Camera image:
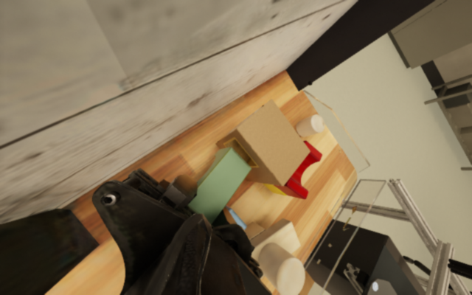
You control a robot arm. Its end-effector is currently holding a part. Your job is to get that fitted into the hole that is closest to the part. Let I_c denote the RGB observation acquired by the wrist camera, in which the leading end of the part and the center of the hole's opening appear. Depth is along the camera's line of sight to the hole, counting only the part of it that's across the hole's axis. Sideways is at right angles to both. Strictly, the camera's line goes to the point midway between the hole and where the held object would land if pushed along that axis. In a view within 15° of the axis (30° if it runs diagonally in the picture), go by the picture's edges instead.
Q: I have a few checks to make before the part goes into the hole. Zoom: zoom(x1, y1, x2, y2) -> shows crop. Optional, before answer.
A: zoom(160, 100, 280, 220)
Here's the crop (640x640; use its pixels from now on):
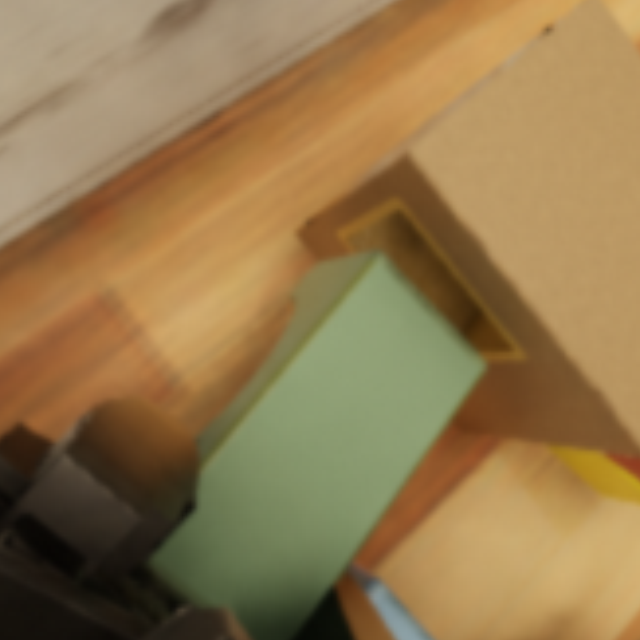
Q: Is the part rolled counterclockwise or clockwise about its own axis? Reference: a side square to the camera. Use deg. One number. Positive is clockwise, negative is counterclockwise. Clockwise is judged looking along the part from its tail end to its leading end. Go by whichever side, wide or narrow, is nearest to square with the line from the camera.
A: 20
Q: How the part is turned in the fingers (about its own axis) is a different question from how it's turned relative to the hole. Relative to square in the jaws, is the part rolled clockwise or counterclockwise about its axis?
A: Clockwise
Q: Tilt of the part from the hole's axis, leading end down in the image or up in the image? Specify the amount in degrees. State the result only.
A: Up, 7°
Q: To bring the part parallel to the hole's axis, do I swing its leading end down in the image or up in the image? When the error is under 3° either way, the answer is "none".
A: Down
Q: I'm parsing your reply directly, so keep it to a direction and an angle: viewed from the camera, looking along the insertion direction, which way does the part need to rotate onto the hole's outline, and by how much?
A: counterclockwise 6°
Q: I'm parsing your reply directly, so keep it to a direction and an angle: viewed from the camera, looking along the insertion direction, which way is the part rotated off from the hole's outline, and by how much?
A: clockwise 6°
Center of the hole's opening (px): [423, 290]
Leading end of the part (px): [401, 308]
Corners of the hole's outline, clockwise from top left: [344, 238], [400, 208], [515, 350], [441, 355]
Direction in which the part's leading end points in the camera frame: [0.59, -0.71, 0.38]
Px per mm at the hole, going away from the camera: 1.9
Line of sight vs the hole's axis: 69°
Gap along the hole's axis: 6.8 mm
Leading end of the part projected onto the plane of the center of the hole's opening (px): [425, 285]
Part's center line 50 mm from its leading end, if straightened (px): [193, 506]
